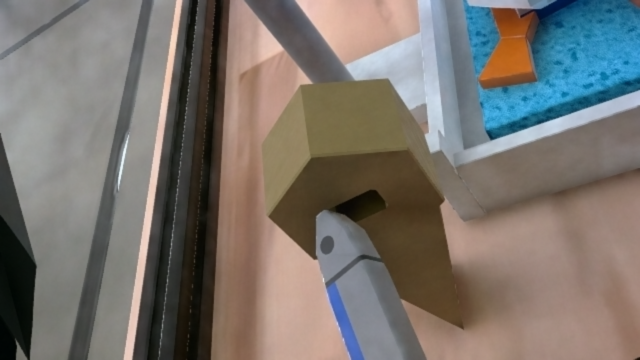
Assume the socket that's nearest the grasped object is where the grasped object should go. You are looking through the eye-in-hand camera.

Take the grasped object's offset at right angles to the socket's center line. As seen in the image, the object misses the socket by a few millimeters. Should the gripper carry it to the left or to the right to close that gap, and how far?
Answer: To the right, 6.1 mm

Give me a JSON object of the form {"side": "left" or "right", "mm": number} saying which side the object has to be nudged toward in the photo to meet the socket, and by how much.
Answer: {"side": "right", "mm": 6.1}

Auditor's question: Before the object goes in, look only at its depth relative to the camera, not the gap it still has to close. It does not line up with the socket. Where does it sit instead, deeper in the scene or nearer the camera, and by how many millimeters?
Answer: Nearer the camera, 3.1 mm

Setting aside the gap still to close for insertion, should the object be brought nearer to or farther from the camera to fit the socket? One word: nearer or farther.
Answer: farther

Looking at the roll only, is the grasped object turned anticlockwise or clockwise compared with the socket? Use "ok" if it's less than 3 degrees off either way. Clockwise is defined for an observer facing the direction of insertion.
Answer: anticlockwise

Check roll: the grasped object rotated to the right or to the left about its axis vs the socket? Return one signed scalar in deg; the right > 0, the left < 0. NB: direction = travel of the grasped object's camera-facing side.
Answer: -18

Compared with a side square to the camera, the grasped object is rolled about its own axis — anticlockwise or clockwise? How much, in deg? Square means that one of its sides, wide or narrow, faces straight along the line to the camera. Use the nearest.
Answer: anticlockwise, 34 degrees

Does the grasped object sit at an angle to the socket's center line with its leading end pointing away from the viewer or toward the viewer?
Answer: toward

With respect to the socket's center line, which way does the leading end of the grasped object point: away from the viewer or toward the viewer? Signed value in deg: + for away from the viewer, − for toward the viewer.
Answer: -8

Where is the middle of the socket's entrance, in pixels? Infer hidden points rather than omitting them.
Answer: [356, 209]

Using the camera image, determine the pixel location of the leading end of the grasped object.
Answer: [329, 214]

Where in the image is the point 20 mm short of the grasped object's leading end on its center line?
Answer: [361, 294]

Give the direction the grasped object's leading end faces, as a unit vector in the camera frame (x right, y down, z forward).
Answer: [-0.31, -0.76, 0.57]

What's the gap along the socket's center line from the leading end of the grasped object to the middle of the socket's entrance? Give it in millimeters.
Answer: 3.0 mm

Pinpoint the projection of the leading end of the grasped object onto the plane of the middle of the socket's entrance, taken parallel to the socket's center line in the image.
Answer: [328, 204]
